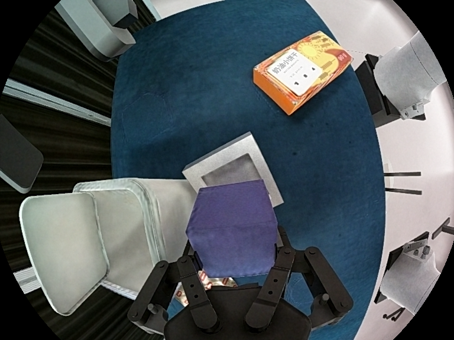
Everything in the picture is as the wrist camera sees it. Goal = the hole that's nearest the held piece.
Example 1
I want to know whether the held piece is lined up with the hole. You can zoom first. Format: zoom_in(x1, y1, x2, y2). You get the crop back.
zoom_in(140, 130, 300, 290)
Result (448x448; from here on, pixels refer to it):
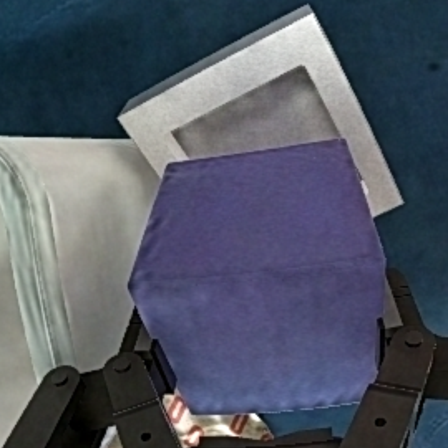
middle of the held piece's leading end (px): (269, 223)
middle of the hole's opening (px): (269, 166)
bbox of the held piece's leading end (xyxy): [167, 135, 354, 289]
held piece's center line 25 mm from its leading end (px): (270, 262)
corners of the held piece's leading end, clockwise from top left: (167, 160), (345, 135), (354, 272), (206, 289)
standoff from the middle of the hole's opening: 27 mm
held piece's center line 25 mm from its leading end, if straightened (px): (270, 262)
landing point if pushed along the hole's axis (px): (267, 188)

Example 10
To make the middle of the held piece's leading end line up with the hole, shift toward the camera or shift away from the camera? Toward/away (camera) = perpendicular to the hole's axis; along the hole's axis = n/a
toward

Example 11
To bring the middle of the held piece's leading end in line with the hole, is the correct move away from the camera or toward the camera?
toward

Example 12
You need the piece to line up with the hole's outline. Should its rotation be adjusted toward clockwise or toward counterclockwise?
It should be adjusted toward counterclockwise.

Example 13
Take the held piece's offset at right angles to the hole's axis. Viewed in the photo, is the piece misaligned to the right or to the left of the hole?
Left

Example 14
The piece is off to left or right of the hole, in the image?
Left

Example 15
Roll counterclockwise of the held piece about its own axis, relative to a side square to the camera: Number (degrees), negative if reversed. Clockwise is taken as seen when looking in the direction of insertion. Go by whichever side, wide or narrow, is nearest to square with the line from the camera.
+7
